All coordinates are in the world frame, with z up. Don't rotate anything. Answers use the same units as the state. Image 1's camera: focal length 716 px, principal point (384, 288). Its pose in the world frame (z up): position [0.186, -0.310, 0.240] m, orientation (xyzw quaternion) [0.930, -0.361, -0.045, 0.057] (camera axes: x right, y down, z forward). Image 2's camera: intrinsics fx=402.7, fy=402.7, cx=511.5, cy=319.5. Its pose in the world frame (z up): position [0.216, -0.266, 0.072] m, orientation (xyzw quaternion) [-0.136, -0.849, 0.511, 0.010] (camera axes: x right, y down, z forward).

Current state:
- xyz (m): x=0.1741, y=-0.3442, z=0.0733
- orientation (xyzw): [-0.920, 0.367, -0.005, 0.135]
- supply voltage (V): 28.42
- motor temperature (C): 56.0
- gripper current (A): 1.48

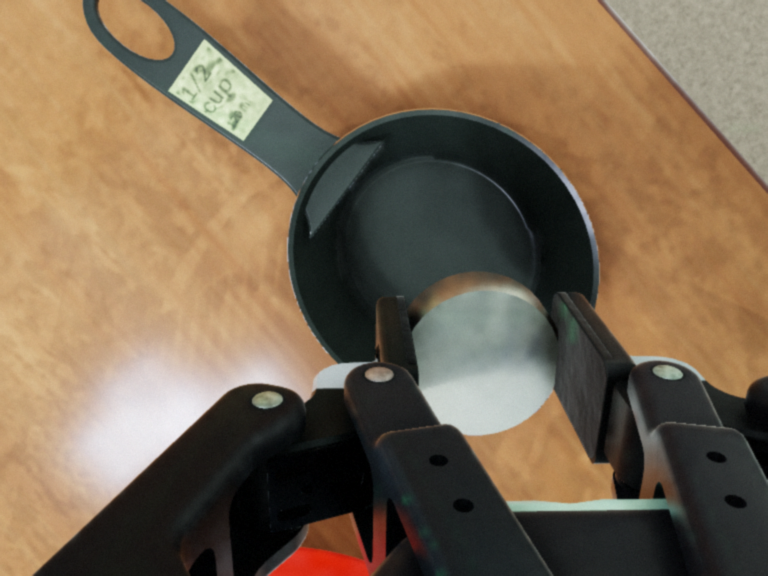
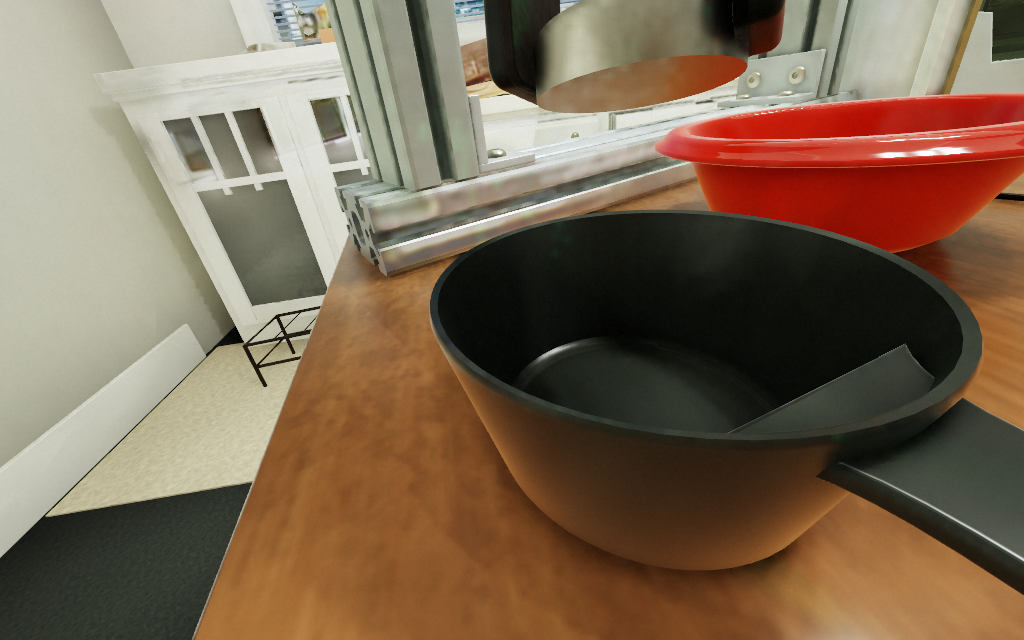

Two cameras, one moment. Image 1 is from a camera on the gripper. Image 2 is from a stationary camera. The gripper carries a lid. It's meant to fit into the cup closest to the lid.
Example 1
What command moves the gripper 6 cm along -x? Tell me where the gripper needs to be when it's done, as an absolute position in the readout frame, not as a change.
x=0.1141, y=-0.3442, z=0.0733
